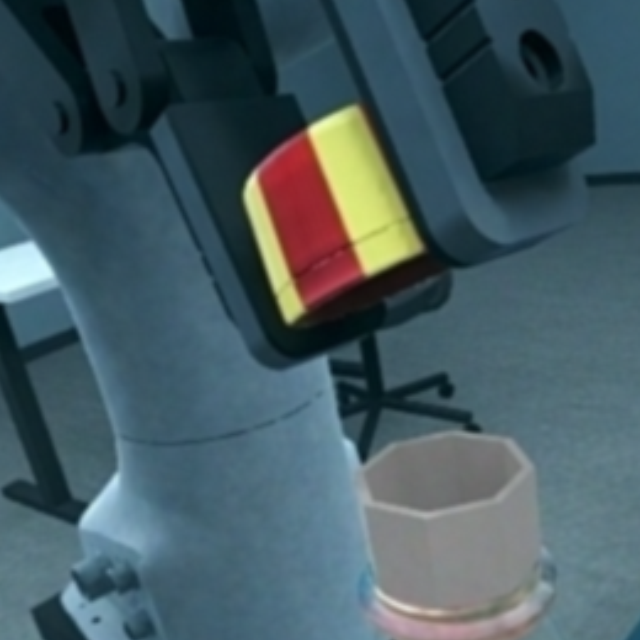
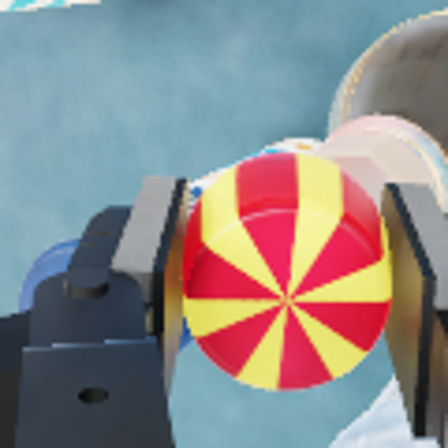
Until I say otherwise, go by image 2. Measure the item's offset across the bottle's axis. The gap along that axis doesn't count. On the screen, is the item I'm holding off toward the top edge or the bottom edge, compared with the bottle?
top
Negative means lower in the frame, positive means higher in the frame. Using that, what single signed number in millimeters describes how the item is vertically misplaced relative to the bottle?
+2.3 mm
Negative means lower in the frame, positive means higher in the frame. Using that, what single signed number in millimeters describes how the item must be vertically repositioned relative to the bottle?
-2.3 mm
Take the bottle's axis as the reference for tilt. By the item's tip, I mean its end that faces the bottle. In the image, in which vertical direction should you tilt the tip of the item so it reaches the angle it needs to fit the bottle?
Down
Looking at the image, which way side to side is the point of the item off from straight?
Left
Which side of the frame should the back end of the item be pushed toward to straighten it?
Left
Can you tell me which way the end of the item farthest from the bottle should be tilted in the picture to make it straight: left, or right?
Left
